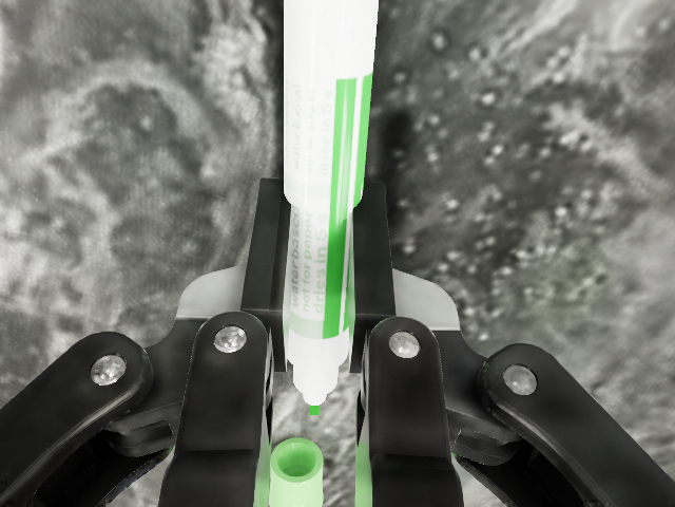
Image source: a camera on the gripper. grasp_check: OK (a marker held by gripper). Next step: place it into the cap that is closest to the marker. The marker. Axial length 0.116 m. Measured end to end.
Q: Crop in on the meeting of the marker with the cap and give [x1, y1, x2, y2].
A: [180, 247, 440, 507]
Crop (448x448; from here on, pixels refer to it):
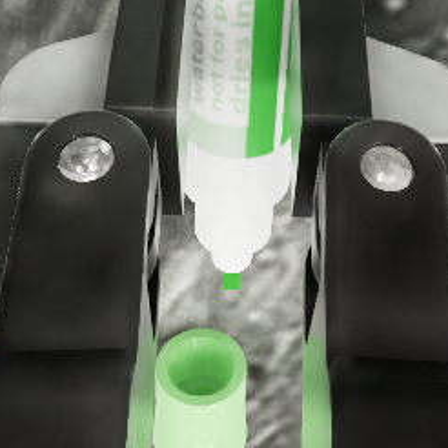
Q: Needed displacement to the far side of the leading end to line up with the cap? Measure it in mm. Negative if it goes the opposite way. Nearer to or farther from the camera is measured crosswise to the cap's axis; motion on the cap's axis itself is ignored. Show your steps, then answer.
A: Leading end at (230, 283), cap at (201, 365)
Gap along the axis ≈ 28.7 mm
Pushed straight in, it lands at (226, 388)
Its miss has a component of 23.0 px to the near side
Scale that way ≈ 4.73 px/mm
Offset = 23.0 / 4.73 = 4.9 mm
=> 4.9
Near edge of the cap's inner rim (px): (199, 396)
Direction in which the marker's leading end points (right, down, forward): [-0.05, 0.84, 0.54]
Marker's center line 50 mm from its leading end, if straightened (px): (241, 37)
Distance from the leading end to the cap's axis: 6.9 mm
